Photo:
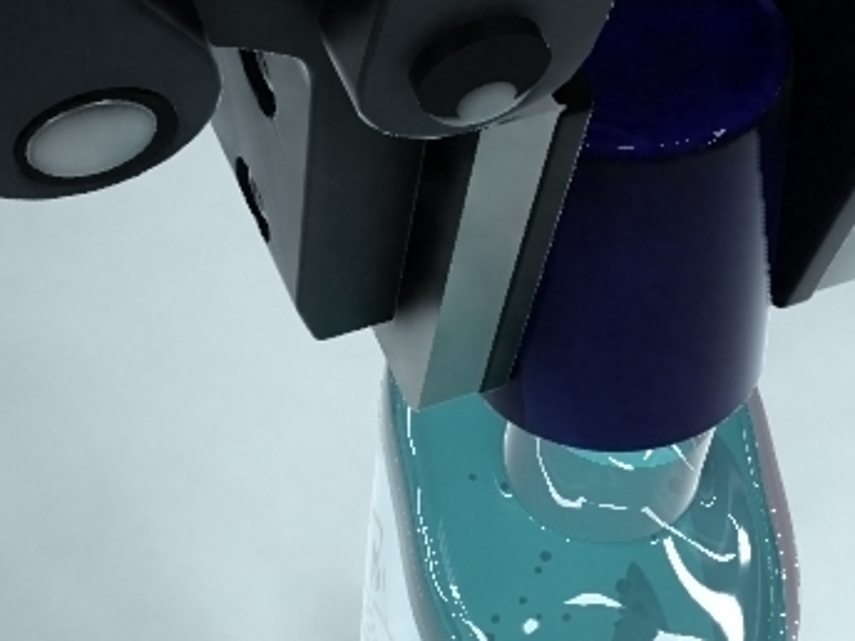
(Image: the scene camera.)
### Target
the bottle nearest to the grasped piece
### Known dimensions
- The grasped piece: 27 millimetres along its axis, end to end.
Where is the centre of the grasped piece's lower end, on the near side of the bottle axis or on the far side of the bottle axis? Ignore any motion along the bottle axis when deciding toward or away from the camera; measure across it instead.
Far side
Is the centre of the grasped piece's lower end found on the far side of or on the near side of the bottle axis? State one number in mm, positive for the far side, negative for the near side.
2.0
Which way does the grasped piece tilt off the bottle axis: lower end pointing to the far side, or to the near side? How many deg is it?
Near side, 8°
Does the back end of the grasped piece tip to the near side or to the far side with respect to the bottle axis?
Far side
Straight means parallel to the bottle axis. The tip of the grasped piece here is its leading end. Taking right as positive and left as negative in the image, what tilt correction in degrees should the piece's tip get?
-10°
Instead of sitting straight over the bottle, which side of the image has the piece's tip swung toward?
Right
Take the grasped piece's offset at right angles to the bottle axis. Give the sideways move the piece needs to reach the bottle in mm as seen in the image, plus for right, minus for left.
+1.2 mm
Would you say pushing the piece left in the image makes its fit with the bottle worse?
Yes
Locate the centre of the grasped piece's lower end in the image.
(614,342)
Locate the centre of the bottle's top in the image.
(602,459)
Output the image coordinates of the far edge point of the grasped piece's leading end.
(642,241)
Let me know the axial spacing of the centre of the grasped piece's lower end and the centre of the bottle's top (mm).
12.4 mm
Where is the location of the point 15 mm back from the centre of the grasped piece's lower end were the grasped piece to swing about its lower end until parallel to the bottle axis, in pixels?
(644,211)
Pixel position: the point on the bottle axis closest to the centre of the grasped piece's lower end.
(624,368)
